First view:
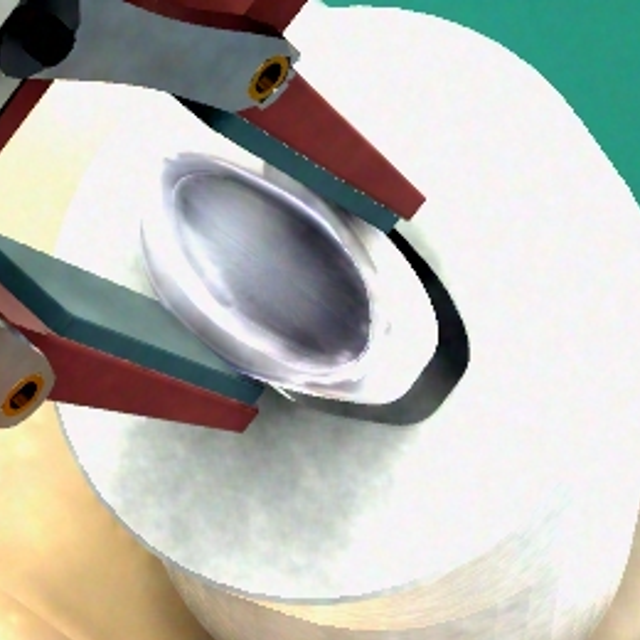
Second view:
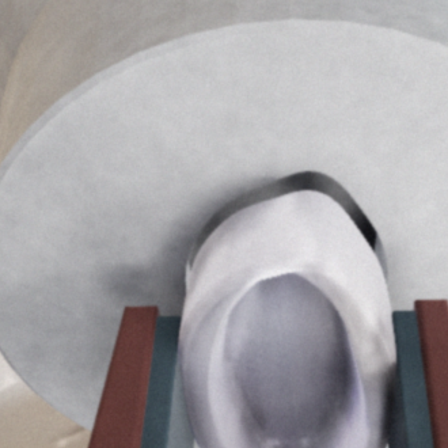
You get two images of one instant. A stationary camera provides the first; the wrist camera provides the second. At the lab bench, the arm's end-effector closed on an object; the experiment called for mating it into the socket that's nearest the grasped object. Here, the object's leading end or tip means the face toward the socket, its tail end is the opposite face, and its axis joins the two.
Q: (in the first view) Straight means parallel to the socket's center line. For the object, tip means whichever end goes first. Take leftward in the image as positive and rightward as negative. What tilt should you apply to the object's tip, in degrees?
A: 5°
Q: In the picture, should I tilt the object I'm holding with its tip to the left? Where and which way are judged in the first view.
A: Yes
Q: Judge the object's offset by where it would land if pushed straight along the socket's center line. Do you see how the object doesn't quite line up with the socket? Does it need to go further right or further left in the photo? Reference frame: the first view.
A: It needs to go further right.
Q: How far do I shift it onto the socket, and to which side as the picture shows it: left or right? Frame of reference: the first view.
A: 2 mm to the right
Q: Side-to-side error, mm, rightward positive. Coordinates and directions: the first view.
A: -2 mm
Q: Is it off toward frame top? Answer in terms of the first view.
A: Yes
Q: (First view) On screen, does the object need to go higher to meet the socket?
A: No
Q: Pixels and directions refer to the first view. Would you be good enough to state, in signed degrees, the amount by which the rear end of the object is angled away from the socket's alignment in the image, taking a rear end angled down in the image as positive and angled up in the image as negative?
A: +2°
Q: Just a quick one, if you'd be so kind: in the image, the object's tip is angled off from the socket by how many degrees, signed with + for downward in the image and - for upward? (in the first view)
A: -2°
